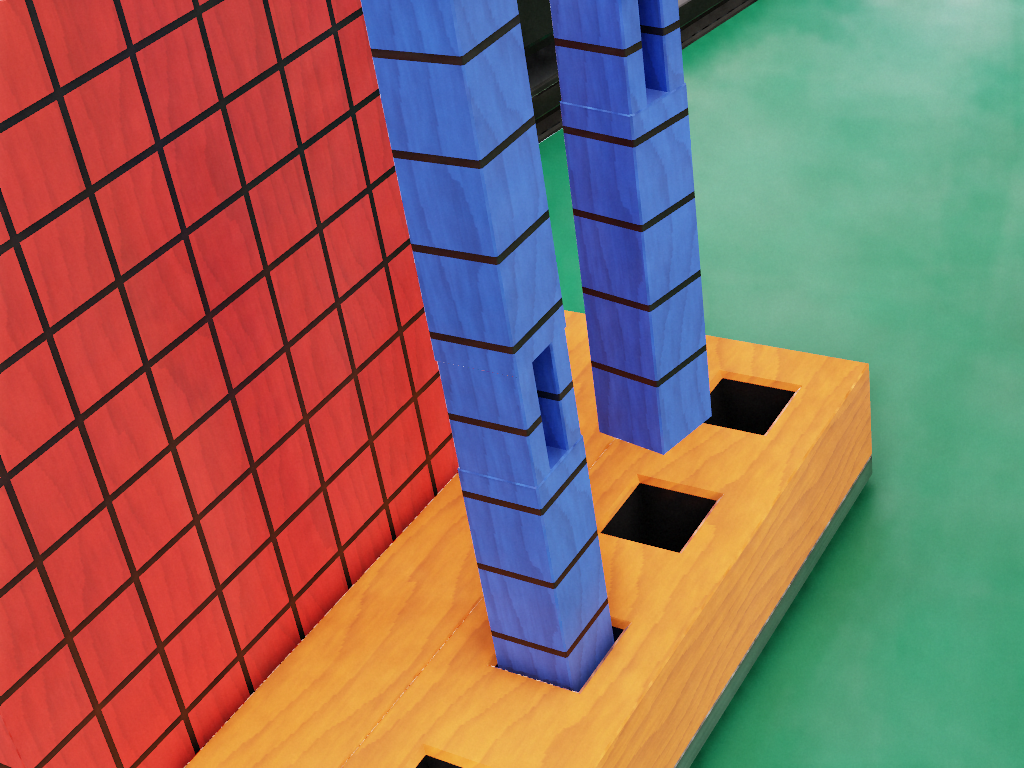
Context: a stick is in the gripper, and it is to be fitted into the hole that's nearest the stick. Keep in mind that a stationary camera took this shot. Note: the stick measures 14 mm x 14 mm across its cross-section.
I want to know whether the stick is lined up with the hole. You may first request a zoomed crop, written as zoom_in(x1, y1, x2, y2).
zoom_in(470, 120, 930, 580)
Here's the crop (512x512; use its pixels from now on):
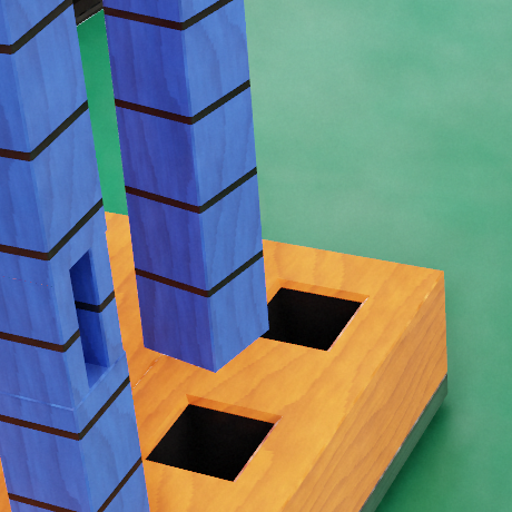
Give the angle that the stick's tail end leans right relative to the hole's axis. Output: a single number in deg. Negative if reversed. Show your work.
Bottom at [206, 339]
50 mm back along its center line: [177, 39]
If it were straight, that would be at [170, 46]
The difference has a component of 6.9 px right
At about 7.21 px/mm, that's 6.9 / 7.21 = 1.0 mm
Its tail end leans asin(1.0 / 50) = 1° that way, so its bottom points left
=> 1
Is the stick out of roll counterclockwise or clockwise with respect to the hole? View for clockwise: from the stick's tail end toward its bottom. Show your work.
Across its bottom, its midline runs from [170, 326] to [243, 351]
Matched to the hole, that would run from [166, 330] to [247, 347]
So it's rolled about 10° clockwise
=> clockwise
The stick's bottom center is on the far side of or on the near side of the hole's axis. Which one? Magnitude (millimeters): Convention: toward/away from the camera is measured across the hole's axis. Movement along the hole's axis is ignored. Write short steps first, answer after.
Bottom at [206, 339], hole at [209, 436]
Gap along the axis ≈ 17.7 mm
Pushed straight in, it lands at [217, 429]
Its miss has a component of 6.1 px to the far side
Scale that way ≈ 3.89 px/mm
Offset = 6.1 / 3.89 = 1.6 mm
=> far side, 1.6 mm
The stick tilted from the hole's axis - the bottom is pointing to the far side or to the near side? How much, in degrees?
near side, 2 deg
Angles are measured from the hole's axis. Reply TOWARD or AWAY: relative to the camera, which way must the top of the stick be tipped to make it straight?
TOWARD
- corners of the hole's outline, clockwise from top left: [187, 396], [278, 417], [233, 479], [140, 456]
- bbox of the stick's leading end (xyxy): [142, 306, 270, 374]
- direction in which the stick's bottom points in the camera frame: [0.13, 0.85, 0.51]
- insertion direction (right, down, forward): [0.15, 0.83, 0.54]
